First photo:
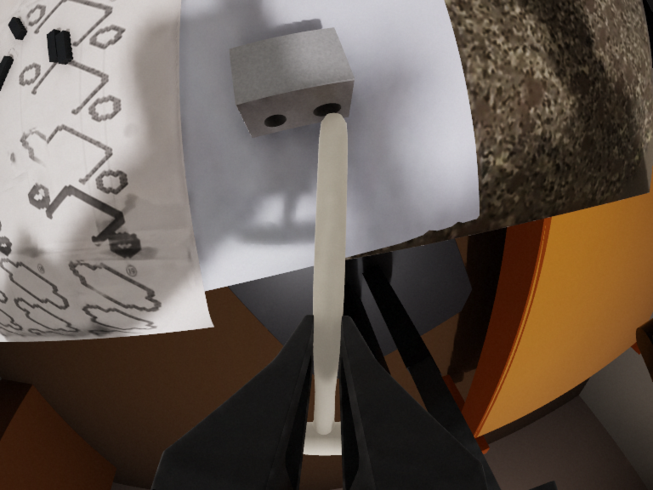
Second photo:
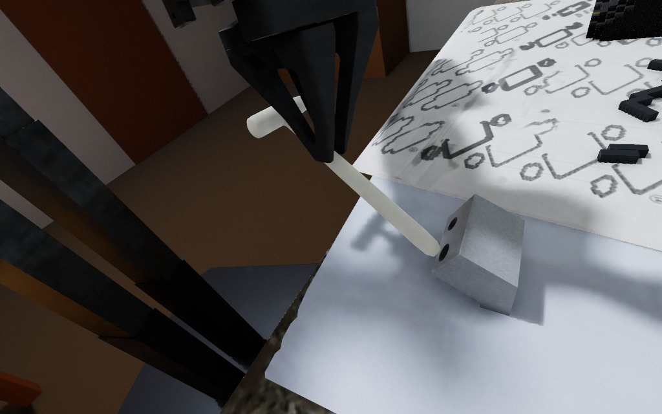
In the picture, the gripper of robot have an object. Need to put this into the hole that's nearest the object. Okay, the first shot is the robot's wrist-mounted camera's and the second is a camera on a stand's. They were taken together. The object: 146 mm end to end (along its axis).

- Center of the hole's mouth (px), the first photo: (327, 109)
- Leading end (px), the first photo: (334, 115)
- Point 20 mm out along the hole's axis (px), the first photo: (338, 148)
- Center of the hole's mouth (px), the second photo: (443, 252)
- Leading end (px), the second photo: (437, 252)
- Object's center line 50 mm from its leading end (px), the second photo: (374, 197)
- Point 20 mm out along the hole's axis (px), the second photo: (414, 235)
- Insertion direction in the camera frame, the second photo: [0.86, 0.50, -0.08]
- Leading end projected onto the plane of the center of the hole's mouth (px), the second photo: (442, 255)
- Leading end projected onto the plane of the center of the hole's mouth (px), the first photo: (332, 109)

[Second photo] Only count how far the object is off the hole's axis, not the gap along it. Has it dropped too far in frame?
Yes

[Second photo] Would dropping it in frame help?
No

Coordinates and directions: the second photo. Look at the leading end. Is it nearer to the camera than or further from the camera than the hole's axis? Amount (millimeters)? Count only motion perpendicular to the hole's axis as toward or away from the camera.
Nearer, 0.9 mm

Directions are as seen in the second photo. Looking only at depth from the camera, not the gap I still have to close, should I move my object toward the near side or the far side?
Toward the far side.

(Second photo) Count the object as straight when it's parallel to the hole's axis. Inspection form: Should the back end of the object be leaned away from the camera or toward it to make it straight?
The back end should be leaned 9° toward the camera.

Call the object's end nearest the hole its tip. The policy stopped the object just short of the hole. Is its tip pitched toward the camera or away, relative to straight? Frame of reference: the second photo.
Its tip is pitched toward the camera.

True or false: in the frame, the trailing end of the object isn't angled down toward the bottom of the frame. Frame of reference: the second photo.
True
